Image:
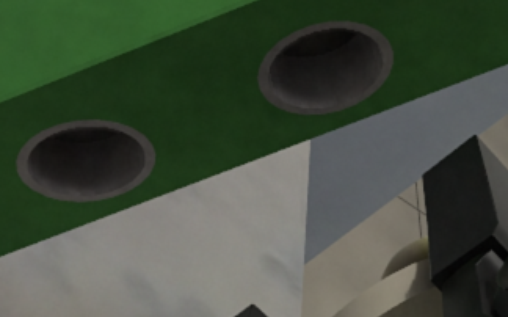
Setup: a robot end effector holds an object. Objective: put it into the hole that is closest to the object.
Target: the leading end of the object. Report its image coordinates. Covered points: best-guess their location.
(420, 252)
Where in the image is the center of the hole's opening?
(326, 70)
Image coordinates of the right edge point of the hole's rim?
(383, 54)
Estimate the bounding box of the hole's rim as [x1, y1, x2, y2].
[267, 28, 383, 108]
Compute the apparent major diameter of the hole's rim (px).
118 px
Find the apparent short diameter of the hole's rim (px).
76 px
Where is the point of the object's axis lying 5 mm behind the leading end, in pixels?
(437, 287)
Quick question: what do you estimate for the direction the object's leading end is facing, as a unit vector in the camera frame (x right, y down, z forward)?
[-0.36, -0.72, 0.59]
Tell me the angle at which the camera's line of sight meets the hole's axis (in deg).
50°
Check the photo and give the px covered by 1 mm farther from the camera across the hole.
5.1
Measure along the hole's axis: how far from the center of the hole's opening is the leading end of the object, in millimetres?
25 mm
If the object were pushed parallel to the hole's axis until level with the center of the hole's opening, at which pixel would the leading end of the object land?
(371, 92)
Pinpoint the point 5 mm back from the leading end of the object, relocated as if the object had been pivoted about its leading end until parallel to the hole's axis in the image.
(431, 289)
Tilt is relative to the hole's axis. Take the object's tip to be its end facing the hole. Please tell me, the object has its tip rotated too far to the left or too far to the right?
Too far to the left.
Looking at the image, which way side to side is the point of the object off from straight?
Left
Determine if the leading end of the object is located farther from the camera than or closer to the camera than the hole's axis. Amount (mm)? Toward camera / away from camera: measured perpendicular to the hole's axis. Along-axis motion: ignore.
farther, 7 mm
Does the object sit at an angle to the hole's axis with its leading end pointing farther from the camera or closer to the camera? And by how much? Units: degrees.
0°
